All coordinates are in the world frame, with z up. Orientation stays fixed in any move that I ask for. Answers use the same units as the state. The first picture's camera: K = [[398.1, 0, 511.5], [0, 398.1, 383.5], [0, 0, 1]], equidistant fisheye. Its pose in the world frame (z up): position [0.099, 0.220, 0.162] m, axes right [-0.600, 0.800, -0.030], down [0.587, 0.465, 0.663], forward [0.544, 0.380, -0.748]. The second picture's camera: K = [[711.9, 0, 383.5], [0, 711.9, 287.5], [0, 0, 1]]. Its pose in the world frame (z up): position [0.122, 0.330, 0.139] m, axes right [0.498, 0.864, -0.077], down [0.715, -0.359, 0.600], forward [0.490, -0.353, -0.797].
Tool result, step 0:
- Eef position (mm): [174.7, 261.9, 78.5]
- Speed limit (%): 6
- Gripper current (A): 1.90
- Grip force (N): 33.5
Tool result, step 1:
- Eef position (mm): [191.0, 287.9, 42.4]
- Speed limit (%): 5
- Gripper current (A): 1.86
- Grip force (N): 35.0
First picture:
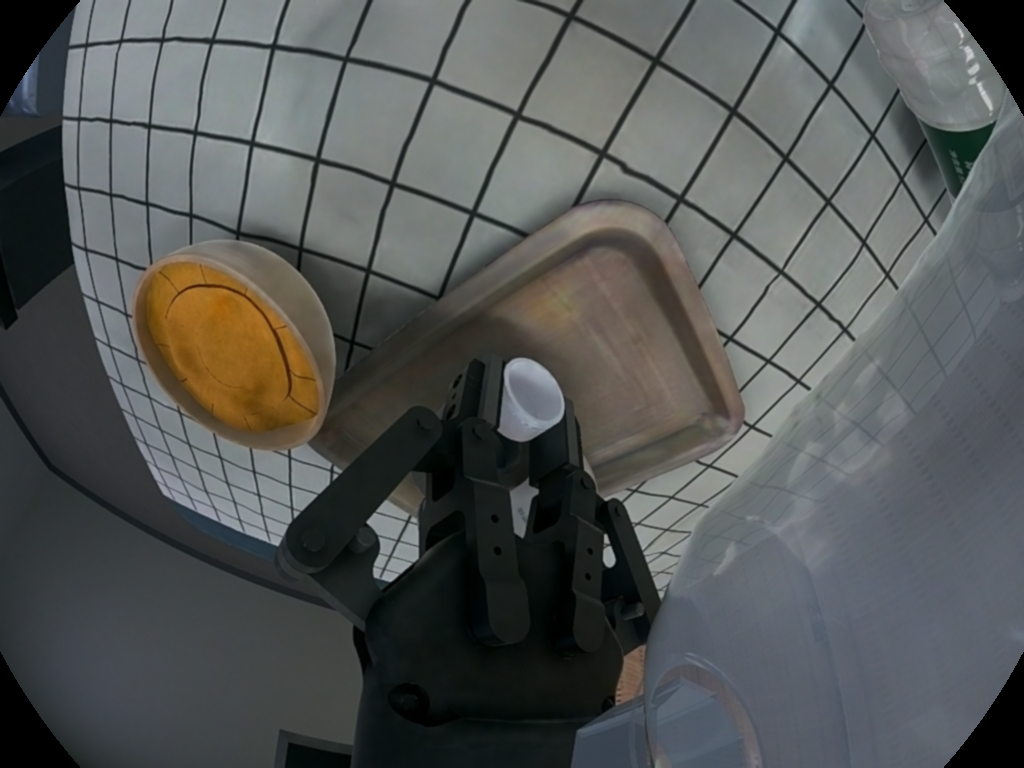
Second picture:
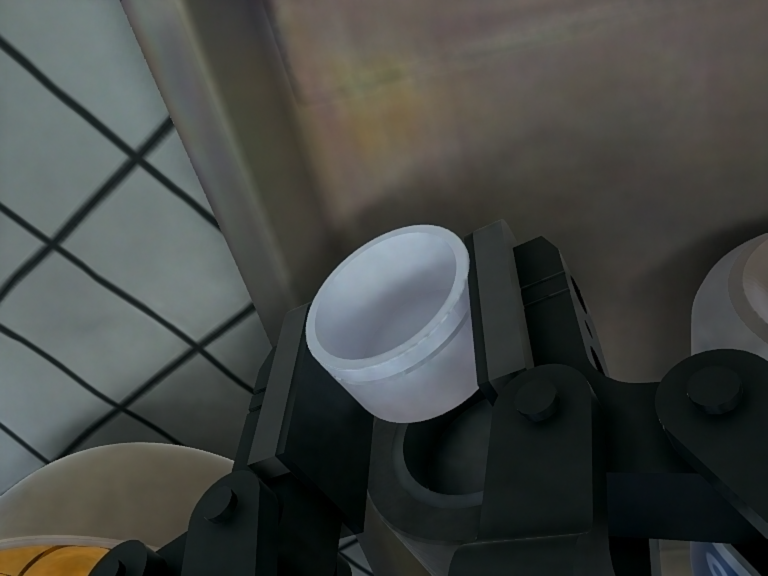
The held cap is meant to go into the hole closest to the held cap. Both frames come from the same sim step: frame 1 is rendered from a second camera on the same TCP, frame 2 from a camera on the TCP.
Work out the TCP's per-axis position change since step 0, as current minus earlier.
[16.3, 26.0, -36.1]

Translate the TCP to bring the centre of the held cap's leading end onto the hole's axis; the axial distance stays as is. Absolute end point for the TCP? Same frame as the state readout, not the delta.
[191.0, 289.3, 45.6]

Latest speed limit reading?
5%
